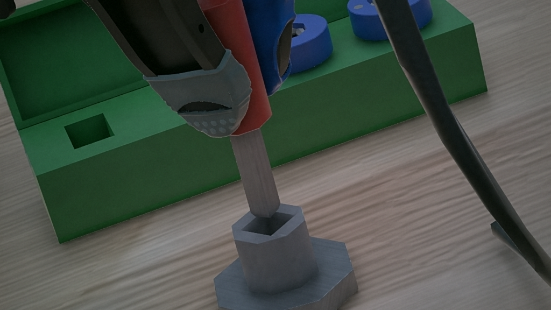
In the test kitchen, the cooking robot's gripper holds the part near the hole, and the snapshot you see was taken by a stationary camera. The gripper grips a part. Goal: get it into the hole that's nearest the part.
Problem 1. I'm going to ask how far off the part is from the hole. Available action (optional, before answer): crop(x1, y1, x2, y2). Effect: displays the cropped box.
crop(210, 100, 350, 240)
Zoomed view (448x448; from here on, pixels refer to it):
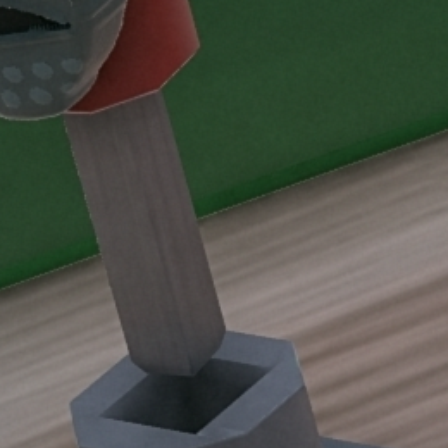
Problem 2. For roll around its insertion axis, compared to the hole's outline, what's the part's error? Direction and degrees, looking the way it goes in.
Counterclockwise 9°
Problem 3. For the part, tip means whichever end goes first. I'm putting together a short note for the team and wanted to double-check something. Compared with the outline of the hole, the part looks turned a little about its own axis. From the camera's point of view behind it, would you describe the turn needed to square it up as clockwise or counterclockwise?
Clockwise
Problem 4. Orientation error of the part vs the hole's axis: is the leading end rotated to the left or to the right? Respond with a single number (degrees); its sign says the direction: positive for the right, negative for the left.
0
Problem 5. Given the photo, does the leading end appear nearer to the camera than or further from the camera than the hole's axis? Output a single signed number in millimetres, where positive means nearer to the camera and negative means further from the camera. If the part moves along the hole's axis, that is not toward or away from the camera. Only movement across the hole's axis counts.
-2.9
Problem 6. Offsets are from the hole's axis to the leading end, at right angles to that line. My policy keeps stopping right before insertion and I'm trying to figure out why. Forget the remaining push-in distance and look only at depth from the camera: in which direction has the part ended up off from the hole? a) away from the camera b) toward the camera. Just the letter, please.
a
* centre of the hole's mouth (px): x=185, y=392
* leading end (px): x=183, y=361
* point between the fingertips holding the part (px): x=115, y=31
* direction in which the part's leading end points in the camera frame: [0.23, 0.87, 0.44]
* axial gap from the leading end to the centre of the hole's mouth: 2.0 mm
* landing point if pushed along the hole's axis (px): x=188, y=378
